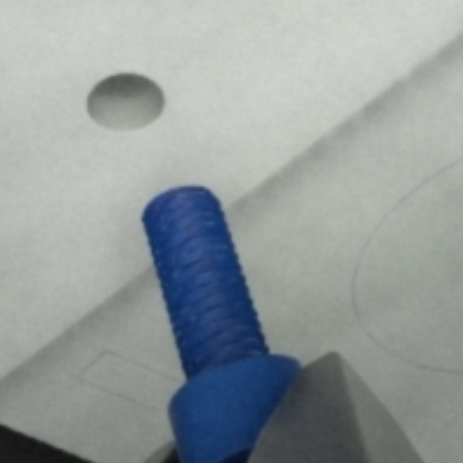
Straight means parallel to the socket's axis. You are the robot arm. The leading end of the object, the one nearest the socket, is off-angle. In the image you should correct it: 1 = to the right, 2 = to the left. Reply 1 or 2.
1
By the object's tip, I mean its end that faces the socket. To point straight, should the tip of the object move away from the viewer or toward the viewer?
away
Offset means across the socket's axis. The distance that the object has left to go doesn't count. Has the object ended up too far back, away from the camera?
No
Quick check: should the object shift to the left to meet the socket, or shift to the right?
It should shift to the left.
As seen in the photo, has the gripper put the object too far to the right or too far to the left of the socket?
It has put it too far to the right.
